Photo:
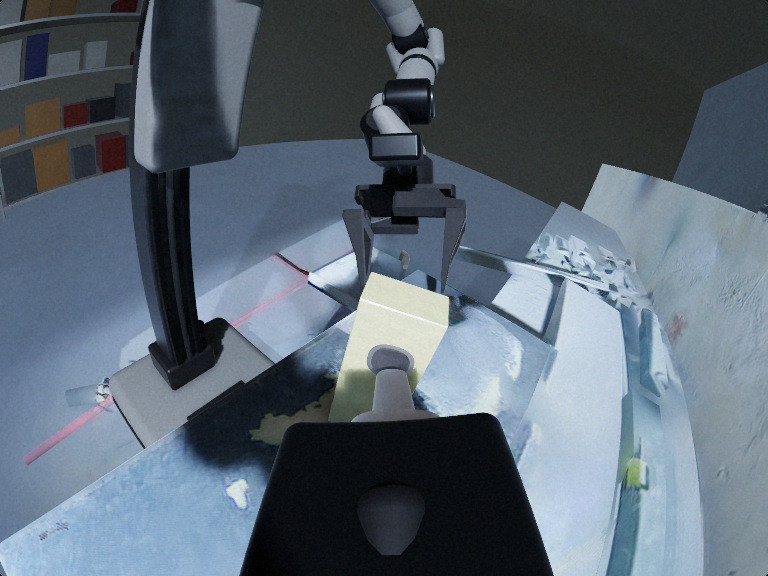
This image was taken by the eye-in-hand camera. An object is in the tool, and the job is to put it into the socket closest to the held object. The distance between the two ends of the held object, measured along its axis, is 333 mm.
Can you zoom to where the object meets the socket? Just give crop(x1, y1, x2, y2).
crop(340, 320, 440, 420)
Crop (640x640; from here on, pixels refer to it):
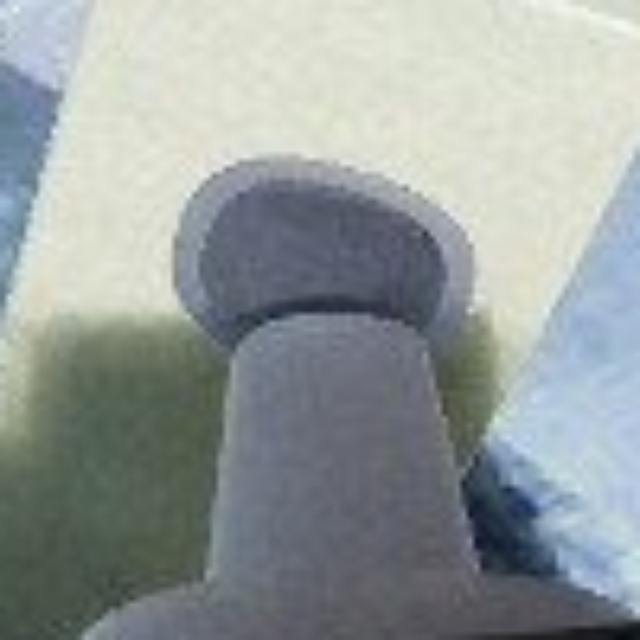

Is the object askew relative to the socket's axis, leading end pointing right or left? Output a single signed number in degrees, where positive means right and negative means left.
-13.7

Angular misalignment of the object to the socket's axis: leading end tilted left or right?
Left

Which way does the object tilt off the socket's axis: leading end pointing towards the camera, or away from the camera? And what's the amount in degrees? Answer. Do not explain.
12.0 degrees towards

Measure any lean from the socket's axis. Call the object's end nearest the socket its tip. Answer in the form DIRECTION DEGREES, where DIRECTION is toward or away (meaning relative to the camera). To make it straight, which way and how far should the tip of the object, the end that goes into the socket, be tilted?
away 12.0

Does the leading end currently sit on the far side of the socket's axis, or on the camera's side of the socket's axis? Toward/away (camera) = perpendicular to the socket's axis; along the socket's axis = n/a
Far side

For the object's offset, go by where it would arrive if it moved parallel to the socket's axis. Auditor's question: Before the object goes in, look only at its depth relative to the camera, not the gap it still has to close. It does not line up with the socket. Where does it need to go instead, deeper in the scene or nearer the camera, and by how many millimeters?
Nearer the camera, 2.3 mm

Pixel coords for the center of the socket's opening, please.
(321,274)

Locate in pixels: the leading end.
(328,362)

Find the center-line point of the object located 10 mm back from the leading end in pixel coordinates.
(334,467)

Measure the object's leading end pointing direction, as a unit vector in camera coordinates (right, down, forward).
[-0.04, -0.71, 0.71]

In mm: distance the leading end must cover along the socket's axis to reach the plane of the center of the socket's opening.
7.8 mm

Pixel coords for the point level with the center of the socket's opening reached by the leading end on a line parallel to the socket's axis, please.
(342,297)
